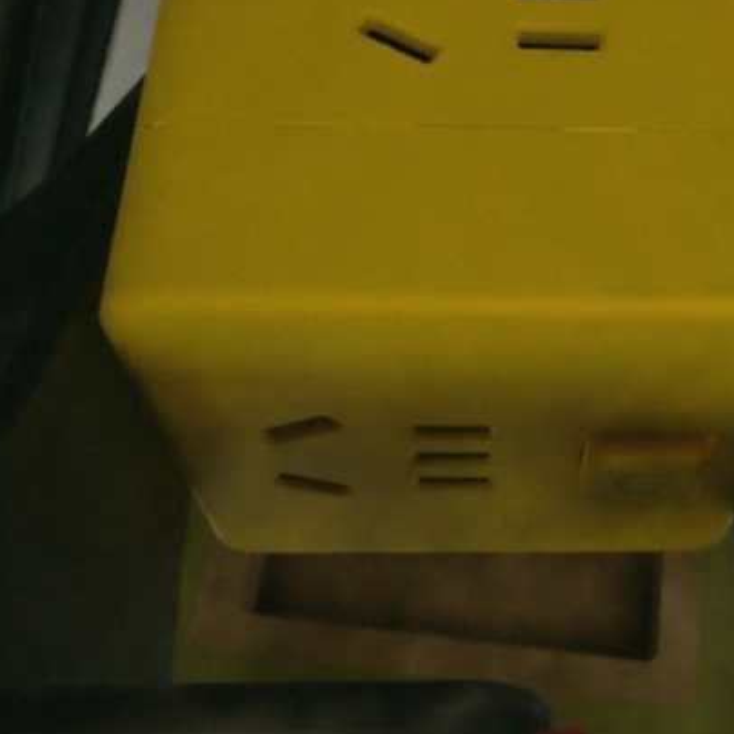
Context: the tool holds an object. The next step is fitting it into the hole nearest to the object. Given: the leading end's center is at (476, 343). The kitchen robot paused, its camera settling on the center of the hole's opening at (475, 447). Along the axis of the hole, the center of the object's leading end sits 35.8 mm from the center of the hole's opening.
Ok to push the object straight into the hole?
No. Turn the object 7° clockwise, as seen from its tail end. Then slide it straight in.

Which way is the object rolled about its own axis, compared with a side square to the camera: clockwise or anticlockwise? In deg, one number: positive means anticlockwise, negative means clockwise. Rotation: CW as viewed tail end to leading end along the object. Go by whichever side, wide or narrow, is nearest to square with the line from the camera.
1
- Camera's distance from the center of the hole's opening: 18.8 cm
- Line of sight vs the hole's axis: 23°
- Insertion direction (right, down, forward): [-0.07, 0.50, 0.86]
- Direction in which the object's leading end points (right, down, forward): [-0.08, 0.50, 0.86]
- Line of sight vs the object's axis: 28°
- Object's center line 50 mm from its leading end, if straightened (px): (481, 97)
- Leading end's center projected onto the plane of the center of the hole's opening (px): (475, 449)
